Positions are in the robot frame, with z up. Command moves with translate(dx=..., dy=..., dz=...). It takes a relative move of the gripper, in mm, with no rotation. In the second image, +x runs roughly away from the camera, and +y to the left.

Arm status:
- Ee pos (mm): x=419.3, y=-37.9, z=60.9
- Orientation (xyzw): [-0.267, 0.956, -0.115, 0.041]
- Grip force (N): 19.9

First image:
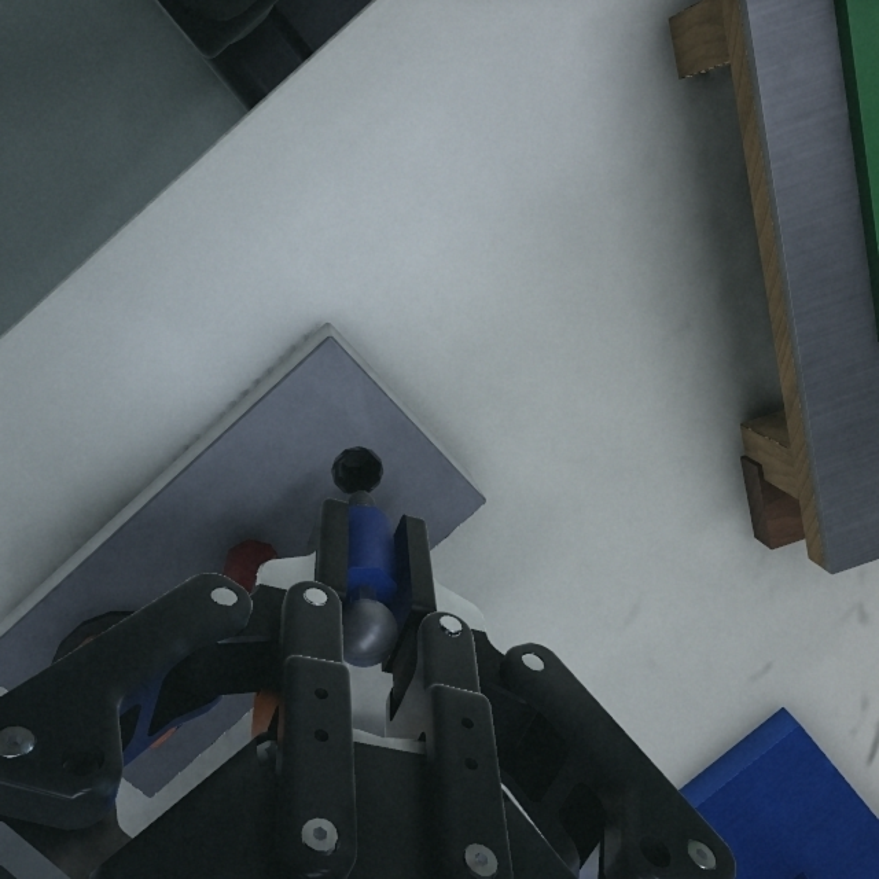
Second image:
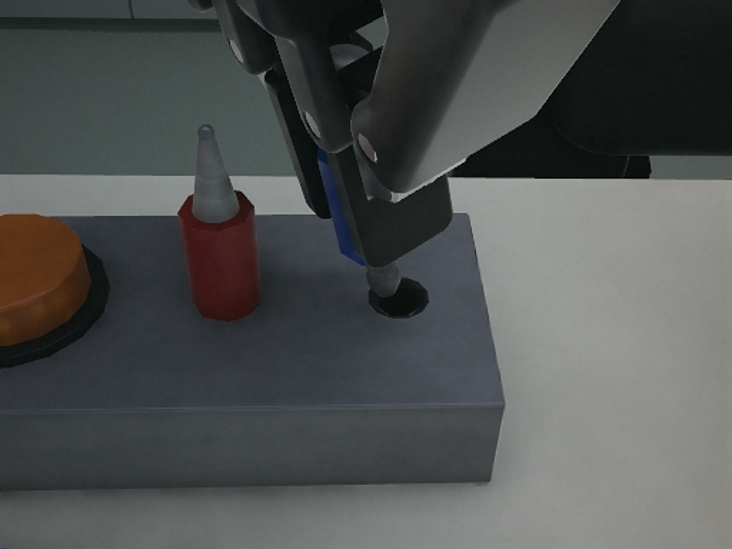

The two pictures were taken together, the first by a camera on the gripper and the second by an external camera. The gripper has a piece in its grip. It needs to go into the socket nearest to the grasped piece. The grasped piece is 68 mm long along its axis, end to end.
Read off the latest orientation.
[-0.267, 0.956, -0.115, 0.041]
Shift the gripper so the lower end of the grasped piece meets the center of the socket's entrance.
translate(dx=4.7, dy=-3.3, dz=-6.7)
